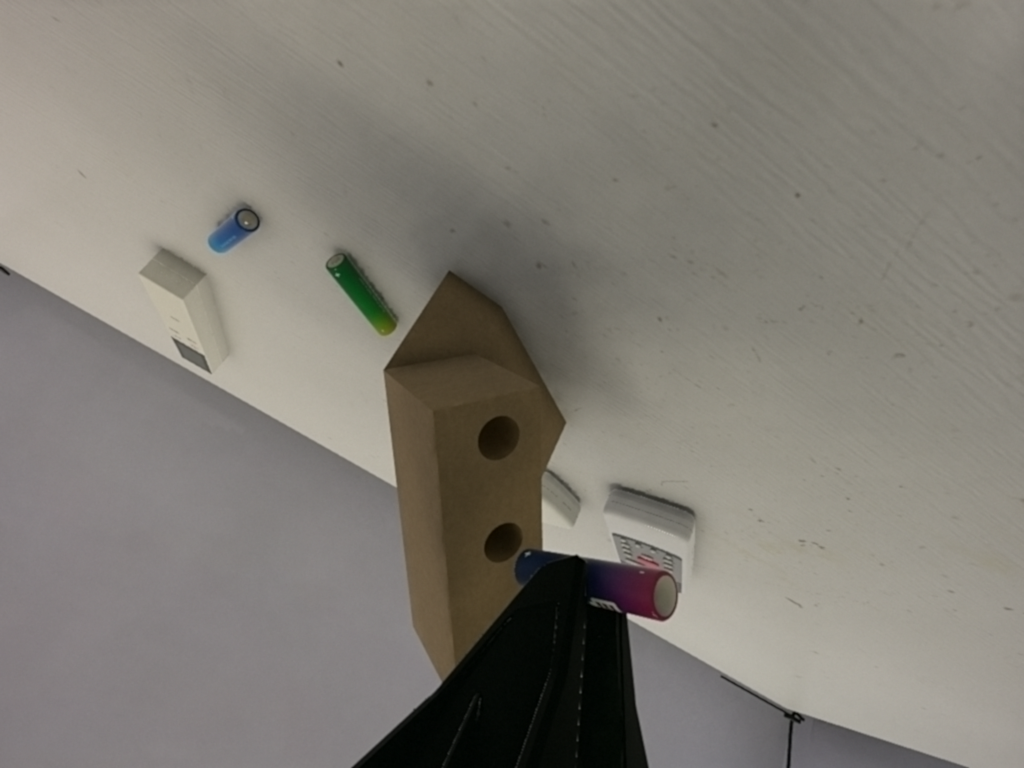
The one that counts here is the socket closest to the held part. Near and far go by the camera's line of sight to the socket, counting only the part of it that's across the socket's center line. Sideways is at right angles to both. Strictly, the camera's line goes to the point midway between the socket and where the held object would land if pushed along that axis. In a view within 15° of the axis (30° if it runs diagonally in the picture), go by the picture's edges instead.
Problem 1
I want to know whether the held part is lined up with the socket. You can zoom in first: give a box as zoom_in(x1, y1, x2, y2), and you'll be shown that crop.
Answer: zoom_in(440, 460, 700, 720)
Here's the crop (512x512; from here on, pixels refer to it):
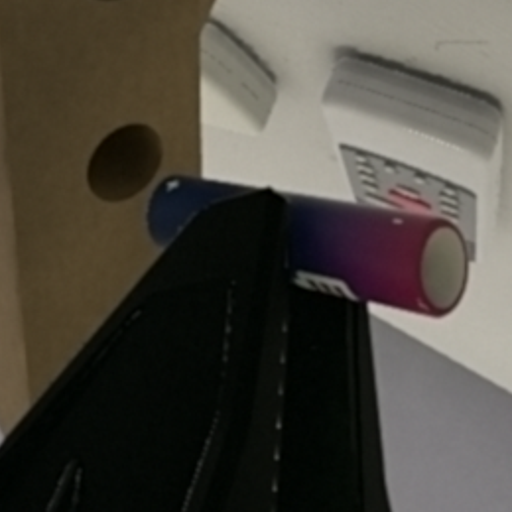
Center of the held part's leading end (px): (166, 211)
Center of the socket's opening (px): (125, 162)
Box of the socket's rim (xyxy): [86, 123, 162, 202]
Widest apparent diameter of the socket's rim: 89 px
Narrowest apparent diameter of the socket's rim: 64 px
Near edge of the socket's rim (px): (103, 138)
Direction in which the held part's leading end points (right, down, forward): [-0.64, 0.13, 0.75]
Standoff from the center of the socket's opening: 20.8 mm
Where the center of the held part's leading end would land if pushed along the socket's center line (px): (97, 137)

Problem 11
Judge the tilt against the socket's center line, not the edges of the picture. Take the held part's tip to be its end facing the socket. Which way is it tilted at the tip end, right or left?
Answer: left

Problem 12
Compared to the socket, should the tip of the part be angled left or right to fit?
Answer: Right.

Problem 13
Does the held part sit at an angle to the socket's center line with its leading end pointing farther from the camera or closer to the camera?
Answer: Farther

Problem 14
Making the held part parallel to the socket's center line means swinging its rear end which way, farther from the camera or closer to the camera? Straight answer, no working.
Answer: Farther

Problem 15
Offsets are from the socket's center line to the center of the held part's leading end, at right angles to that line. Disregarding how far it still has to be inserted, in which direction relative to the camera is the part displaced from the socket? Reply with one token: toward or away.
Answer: toward
